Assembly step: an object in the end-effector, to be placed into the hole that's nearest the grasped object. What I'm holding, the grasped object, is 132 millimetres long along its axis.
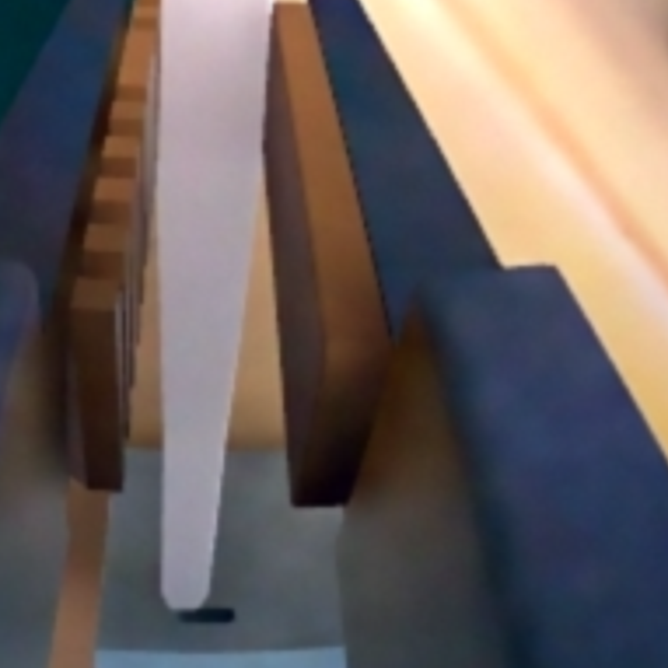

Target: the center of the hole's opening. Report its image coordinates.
[206, 615]
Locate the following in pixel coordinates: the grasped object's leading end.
[183, 604]
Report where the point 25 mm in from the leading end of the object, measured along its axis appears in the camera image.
[193, 465]
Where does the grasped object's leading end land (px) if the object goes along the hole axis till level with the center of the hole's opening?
[183, 612]
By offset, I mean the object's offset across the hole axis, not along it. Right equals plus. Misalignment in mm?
-3 mm
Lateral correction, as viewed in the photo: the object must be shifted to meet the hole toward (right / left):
Right
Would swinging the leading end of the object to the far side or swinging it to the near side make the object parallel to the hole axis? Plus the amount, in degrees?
1.0 deg to the far side
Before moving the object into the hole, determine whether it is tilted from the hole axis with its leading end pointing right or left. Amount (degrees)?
0.0 deg
